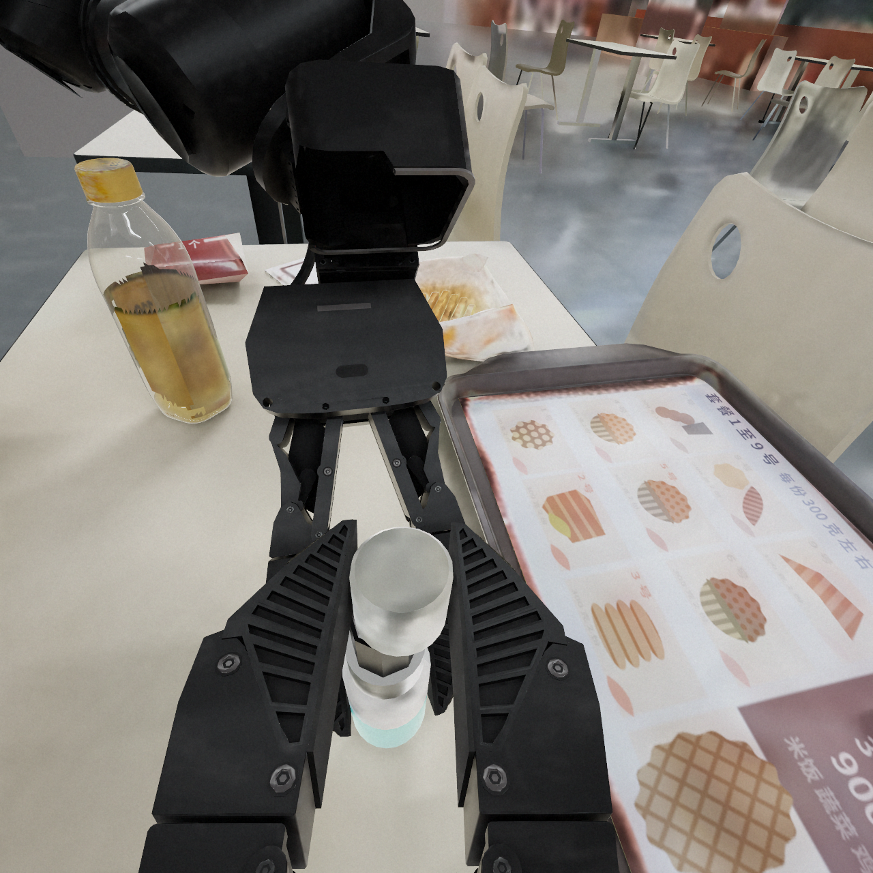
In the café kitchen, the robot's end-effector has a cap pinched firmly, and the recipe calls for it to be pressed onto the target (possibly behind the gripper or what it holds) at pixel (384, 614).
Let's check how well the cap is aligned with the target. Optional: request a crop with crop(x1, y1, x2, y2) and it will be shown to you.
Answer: crop(330, 550, 510, 730)
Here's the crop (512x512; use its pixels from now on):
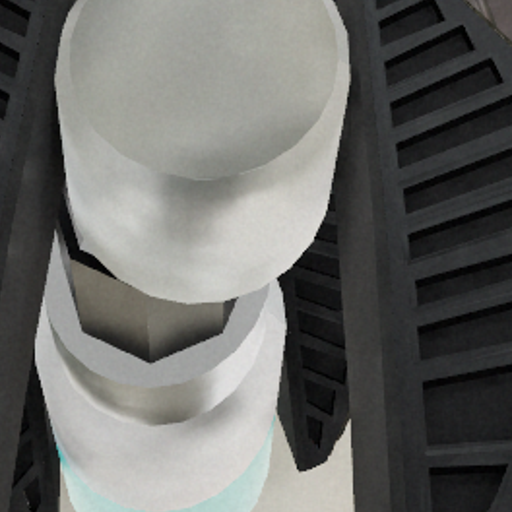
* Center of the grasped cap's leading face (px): (201, 167)
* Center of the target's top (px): (153, 184)
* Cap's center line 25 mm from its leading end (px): (204, 52)
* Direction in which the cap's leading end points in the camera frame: [-0.07, 0.73, 0.68]
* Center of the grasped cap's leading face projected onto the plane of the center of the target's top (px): (200, 197)
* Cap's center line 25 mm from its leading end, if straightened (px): (201, 56)

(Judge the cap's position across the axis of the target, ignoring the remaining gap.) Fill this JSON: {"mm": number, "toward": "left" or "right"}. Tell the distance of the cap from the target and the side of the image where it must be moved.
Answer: {"mm": 5.6, "toward": "left"}

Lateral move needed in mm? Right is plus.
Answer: -5.6 mm

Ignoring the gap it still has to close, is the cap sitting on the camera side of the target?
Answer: Yes

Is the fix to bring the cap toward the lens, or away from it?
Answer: Away from the lens, 2.0 mm.
